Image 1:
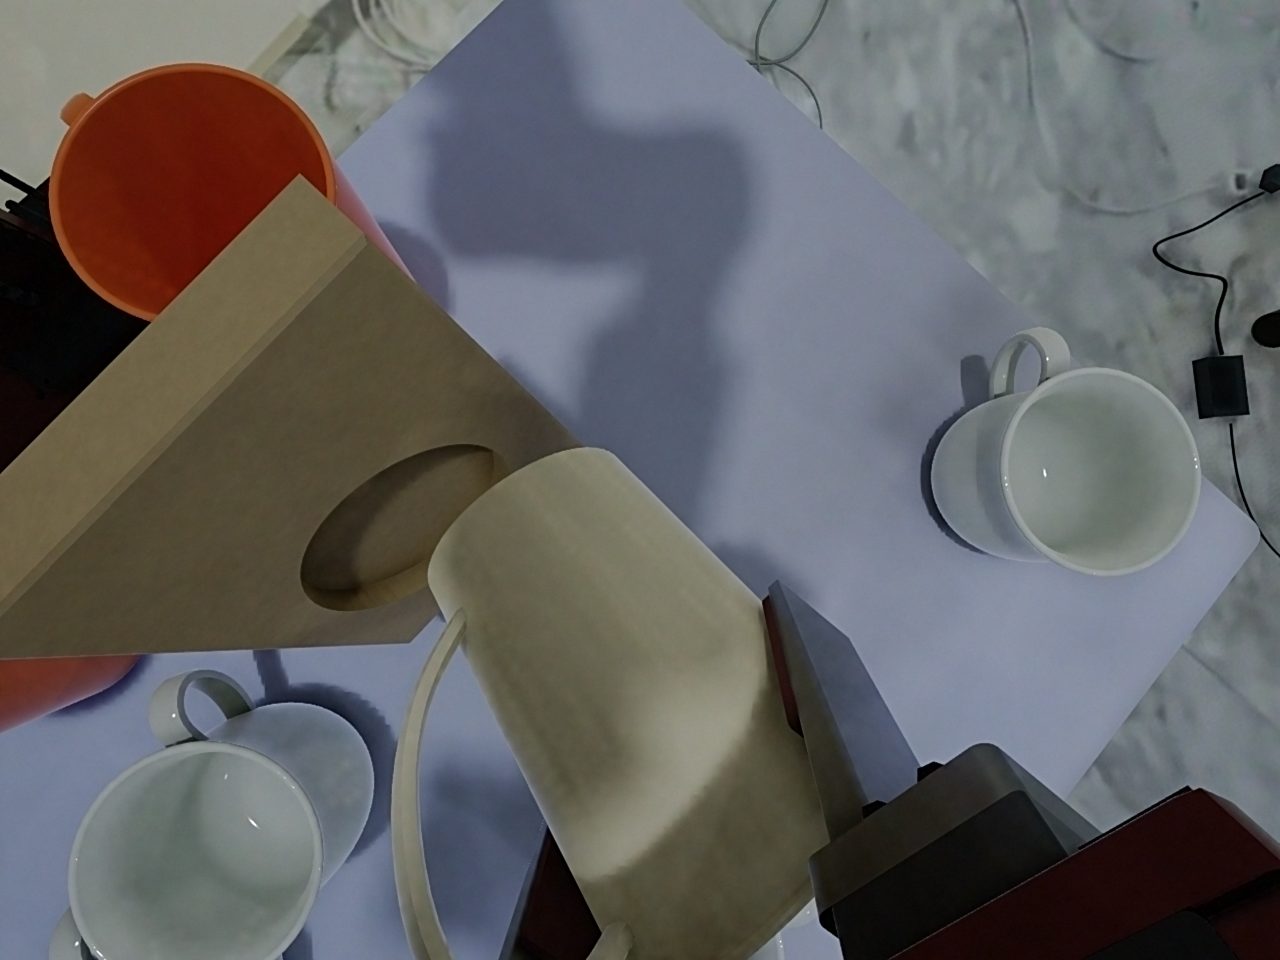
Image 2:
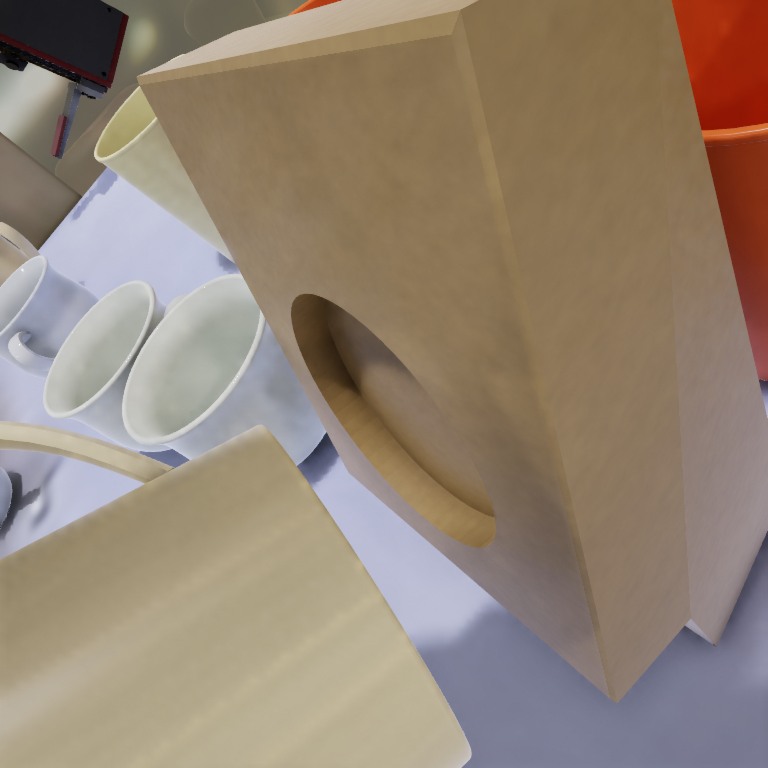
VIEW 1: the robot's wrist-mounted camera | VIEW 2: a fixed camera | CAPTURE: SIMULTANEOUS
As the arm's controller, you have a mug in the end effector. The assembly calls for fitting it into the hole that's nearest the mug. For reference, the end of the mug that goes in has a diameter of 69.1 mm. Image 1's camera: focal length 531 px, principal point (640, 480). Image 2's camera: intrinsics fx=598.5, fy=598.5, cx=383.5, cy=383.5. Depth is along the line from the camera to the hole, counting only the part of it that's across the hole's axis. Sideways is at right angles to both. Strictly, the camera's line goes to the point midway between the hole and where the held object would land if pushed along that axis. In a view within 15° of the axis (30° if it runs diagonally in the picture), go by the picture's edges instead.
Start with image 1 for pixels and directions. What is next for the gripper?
Swing the mug's tail end 6° to the right, pivoting on its leading end. Move the mug 26.8 mm to the left and 5.1 mm further from the camera. Then guide it straight in.
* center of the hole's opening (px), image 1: (419, 530)
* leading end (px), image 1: (533, 527)
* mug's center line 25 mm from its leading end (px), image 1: (578, 589)
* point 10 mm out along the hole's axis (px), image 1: (436, 551)
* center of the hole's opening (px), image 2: (383, 425)
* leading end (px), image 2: (357, 578)
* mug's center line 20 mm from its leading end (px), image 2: (263, 645)
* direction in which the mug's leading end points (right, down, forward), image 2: [0.82, -0.51, 0.26]
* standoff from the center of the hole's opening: 27.6 mm
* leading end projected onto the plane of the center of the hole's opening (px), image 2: (463, 486)
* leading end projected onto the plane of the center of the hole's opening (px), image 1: (481, 471)
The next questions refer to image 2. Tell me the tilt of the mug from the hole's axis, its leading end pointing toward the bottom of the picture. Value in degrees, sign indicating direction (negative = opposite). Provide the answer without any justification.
5
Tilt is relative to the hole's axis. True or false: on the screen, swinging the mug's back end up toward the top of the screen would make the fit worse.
True
